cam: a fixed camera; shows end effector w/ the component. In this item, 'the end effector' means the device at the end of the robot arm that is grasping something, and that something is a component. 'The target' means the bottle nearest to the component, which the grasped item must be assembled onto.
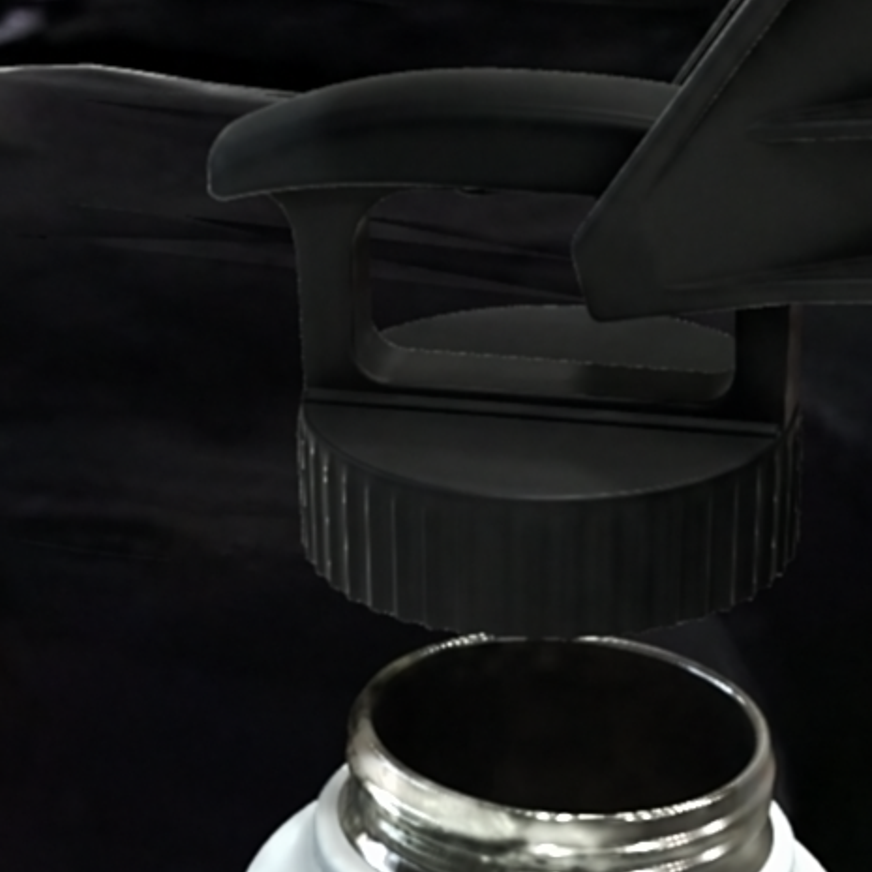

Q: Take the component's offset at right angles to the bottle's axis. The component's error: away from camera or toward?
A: Toward the camera.

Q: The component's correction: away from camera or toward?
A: Away from the camera.

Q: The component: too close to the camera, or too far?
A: Too close

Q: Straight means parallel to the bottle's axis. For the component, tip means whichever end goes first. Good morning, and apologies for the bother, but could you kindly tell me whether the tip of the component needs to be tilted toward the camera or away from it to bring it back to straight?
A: Away

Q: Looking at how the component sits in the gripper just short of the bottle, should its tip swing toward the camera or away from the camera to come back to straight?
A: Its tip should swing 2° away from the camera.

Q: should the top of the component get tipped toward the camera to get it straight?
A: yes

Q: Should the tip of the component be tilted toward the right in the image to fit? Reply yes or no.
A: no

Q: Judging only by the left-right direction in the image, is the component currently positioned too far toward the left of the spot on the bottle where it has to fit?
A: Yes

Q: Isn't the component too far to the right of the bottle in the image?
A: No
